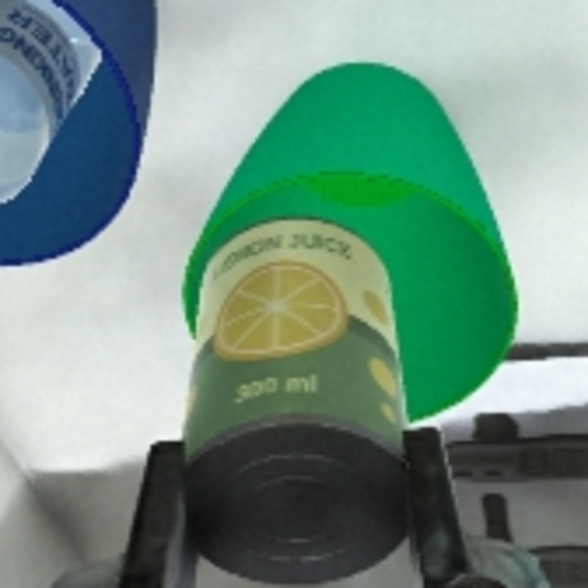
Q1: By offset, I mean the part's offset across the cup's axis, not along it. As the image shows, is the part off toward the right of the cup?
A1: No
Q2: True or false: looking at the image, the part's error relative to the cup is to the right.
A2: False
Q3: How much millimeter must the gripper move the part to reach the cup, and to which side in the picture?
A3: 12.6 mm to the right
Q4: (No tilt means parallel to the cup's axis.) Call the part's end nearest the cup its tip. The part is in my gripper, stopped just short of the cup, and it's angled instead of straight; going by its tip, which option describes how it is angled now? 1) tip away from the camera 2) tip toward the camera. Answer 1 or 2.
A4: 1
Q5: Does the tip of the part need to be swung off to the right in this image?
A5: Yes.
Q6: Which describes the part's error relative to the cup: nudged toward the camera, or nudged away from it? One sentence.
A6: It's nudged toward the camera.
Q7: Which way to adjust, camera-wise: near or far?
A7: Far.
